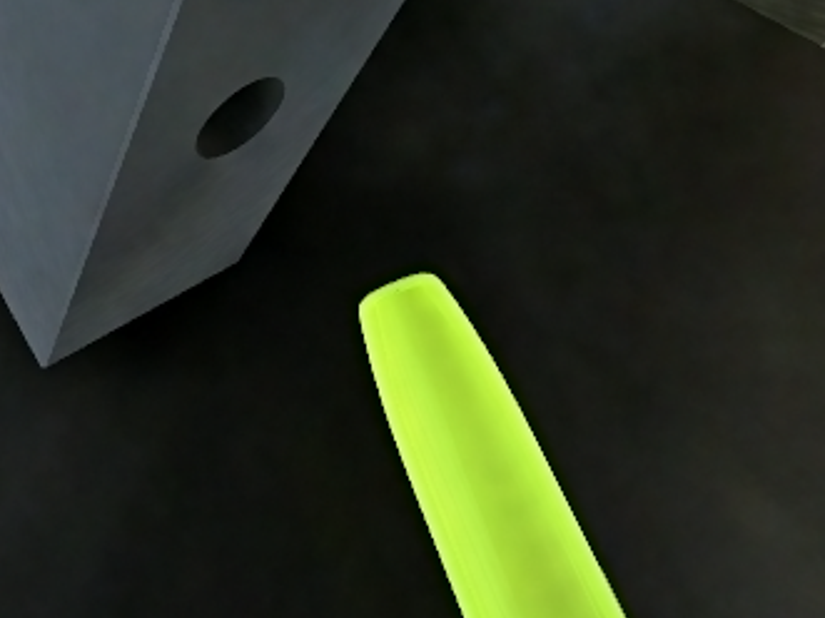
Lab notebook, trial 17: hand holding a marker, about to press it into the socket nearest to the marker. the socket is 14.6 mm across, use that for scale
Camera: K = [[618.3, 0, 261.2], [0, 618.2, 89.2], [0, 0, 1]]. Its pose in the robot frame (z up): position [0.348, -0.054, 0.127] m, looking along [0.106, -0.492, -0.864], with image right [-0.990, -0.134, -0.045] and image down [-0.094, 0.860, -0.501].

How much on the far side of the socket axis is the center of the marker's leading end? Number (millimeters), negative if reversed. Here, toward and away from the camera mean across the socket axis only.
-4.4
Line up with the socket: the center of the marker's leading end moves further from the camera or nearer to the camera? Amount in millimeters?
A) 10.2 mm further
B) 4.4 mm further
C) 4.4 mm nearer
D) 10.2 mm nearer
B
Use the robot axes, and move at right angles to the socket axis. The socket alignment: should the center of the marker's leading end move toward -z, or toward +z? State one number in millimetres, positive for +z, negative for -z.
-4.3
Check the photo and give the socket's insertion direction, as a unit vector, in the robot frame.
[0.72, -0.70, 0.00]
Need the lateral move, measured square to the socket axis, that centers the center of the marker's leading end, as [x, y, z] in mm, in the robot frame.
[-0.4, -0.4, -4.3]
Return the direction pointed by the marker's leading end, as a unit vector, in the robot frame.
[0.45, -0.89, 0.01]
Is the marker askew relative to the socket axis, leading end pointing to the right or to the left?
Right
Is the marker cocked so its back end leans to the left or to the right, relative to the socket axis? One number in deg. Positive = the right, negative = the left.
-18
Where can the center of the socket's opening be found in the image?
(241, 119)
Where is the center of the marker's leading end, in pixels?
(395, 287)
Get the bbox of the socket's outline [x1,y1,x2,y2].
[195, 77, 285, 158]
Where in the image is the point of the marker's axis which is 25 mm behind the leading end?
(520, 568)
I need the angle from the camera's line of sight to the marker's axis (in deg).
82°
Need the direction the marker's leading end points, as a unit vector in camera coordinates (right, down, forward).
[-0.33, -0.81, 0.48]
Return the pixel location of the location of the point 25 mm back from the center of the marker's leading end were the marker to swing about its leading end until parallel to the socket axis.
(594, 513)
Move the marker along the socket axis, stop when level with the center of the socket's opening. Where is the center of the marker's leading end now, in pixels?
(235, 105)
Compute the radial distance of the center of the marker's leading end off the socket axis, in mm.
4.4 mm
